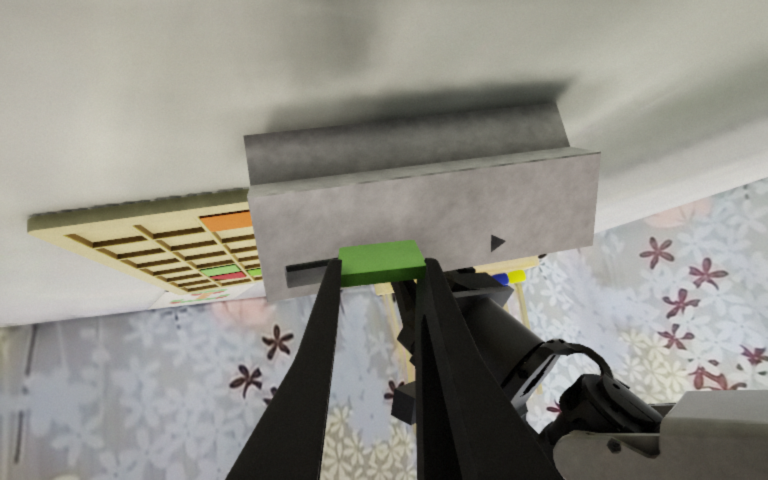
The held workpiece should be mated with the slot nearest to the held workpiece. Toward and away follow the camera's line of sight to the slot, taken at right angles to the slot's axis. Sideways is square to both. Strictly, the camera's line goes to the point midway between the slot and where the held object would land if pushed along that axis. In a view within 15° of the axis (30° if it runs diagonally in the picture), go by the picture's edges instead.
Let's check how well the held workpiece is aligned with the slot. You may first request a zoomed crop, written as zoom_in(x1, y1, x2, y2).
zoom_in(210, 130, 470, 390)
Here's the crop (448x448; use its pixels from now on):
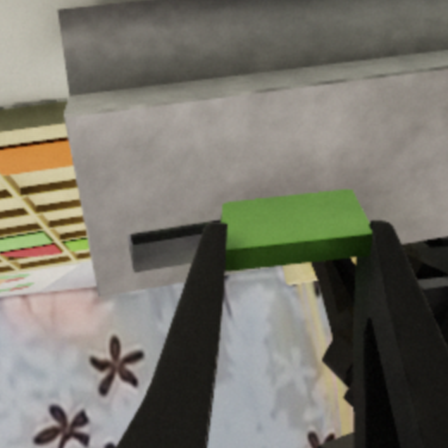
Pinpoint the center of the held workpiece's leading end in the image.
(288, 204)
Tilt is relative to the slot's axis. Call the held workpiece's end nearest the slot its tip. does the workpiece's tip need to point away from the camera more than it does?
no
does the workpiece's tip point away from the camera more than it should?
yes
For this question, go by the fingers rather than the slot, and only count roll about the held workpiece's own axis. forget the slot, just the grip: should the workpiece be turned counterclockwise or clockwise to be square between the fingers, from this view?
clockwise
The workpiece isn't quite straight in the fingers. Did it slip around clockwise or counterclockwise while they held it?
It slipped around counterclockwise, 10 degrees.
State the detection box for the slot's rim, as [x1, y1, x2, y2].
[126, 211, 275, 273]
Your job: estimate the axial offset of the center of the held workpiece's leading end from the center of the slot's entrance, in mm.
11 mm
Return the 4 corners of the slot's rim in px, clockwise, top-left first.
(126, 234), (271, 211), (275, 248), (133, 273)
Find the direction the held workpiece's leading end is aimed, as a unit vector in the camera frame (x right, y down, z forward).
[-0.08, -0.29, 0.95]
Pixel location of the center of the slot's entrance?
(203, 242)
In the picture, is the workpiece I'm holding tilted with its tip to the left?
No
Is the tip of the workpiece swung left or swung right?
It's swung right.
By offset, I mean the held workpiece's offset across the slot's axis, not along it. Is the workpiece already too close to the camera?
Yes
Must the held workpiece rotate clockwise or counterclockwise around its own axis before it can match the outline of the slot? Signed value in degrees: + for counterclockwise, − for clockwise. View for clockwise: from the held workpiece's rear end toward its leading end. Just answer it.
0
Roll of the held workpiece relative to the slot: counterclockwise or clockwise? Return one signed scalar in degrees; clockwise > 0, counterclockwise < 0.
0
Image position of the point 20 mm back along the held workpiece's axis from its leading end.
(296, 241)
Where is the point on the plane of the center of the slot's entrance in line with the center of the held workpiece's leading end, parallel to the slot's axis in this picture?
(276, 186)
